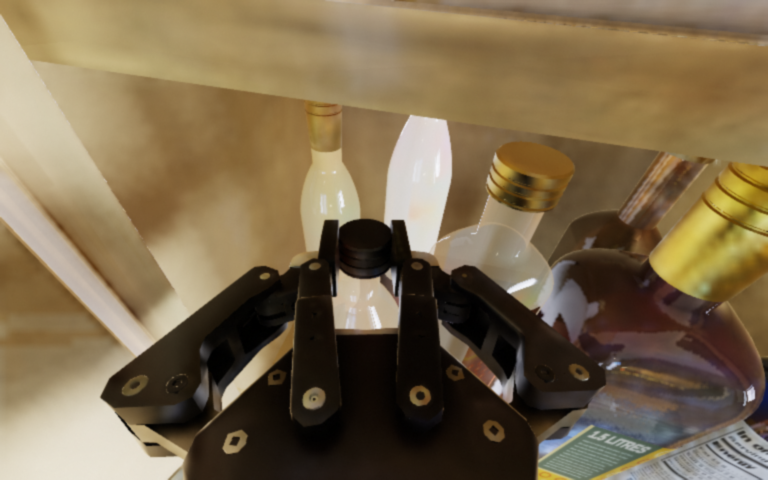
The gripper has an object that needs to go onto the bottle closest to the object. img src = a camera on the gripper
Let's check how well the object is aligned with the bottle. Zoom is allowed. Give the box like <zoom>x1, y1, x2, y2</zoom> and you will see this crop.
<zoom>310, 210, 420, 320</zoom>
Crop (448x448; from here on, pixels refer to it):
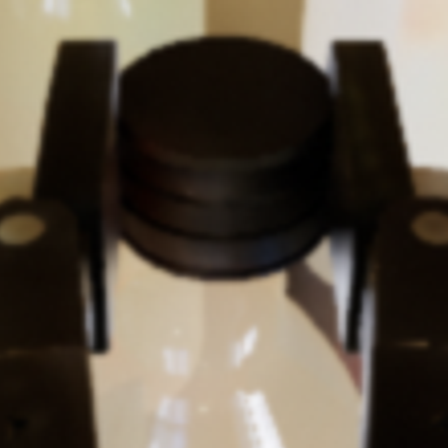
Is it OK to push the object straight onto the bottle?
No. Swing the object's upper end 6.7° closer to the camera, pivoting on its lower end. Move the object 3.5 mm left and 1.8 mm closer to the camera. Then push it straight on.
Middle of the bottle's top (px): [197, 235]
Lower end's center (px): [223, 208]
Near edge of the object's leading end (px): [223, 284]
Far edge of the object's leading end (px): [223, 142]
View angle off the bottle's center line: 42.4°
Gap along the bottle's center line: 3.6 mm
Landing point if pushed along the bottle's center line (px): [223, 226]
